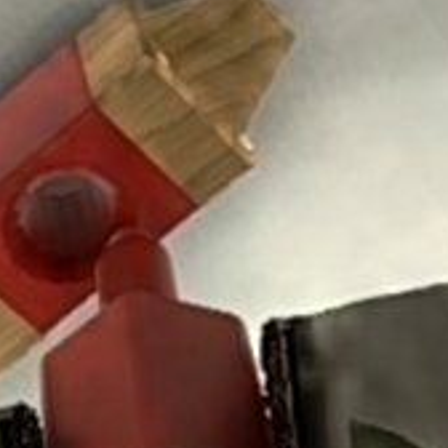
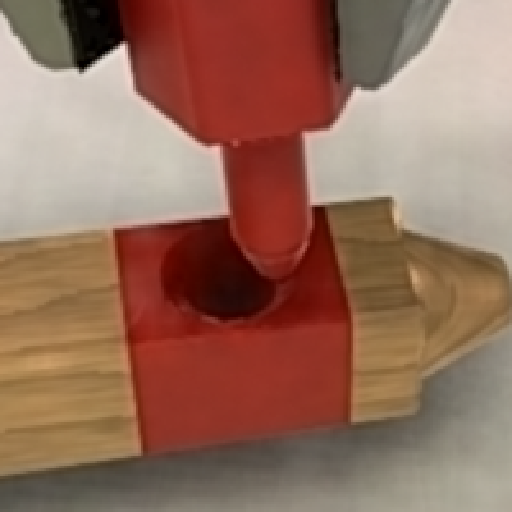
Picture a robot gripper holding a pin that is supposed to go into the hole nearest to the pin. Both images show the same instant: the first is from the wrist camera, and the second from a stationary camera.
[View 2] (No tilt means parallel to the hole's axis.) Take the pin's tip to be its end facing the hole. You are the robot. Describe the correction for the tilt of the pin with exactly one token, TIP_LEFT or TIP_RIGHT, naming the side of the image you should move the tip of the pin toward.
TIP_LEFT

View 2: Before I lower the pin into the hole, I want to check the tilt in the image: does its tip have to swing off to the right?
No

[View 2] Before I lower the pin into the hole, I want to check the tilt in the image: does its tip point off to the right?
Yes

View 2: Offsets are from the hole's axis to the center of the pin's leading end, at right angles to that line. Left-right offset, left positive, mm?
-4 mm

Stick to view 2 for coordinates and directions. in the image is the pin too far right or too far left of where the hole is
too far right

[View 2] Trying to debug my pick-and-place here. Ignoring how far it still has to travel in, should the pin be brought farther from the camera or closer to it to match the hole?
Farther

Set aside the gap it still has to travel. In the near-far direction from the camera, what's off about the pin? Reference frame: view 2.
It's too near the camera.
